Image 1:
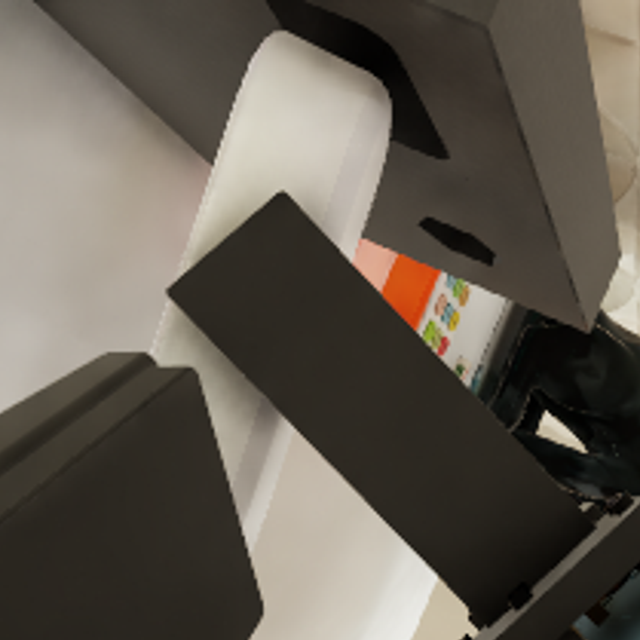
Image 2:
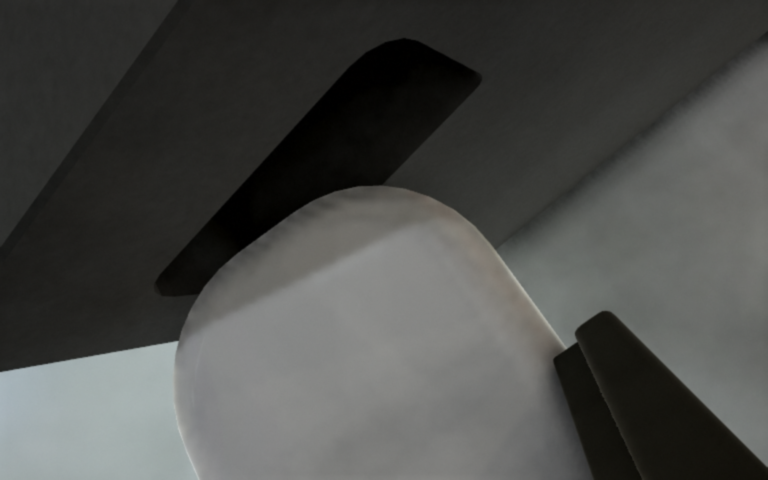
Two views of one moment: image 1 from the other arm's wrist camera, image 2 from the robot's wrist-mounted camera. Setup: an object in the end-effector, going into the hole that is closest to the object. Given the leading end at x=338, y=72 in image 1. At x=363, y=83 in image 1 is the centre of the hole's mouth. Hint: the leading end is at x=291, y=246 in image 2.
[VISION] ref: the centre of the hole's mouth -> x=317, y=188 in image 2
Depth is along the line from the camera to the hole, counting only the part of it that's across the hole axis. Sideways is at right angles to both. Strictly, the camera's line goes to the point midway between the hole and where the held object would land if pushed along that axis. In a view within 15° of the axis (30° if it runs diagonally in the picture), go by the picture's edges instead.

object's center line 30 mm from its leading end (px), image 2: x=412, y=454
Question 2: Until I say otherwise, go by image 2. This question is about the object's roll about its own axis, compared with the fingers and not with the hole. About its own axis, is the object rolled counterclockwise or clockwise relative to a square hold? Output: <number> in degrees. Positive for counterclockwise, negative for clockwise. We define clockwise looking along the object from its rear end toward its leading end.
-8
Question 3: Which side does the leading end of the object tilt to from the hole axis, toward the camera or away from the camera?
away
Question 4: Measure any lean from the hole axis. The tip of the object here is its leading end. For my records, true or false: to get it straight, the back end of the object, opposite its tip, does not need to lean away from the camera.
False
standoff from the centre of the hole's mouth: 3 mm
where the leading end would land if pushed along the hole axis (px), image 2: x=280, y=228
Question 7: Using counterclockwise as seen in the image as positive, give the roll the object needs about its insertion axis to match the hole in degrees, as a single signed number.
20
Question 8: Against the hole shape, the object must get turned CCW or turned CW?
CCW
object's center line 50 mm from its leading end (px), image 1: x=248, y=337
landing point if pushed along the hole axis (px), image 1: x=345, y=57
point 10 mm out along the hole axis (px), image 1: x=342, y=132
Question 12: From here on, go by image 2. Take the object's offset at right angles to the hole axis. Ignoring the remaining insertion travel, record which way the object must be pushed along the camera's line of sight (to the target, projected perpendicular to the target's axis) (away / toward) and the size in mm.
Toward, 5 mm
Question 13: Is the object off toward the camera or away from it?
away
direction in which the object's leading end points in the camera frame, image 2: [-0.51, -0.78, 0.37]
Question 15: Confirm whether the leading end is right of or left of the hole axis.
left
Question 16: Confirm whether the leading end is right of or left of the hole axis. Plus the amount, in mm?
left, 7 mm
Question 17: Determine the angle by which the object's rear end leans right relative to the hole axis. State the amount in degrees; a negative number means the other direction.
0
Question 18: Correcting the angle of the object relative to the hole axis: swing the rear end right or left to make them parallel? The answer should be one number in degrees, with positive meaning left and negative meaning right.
0
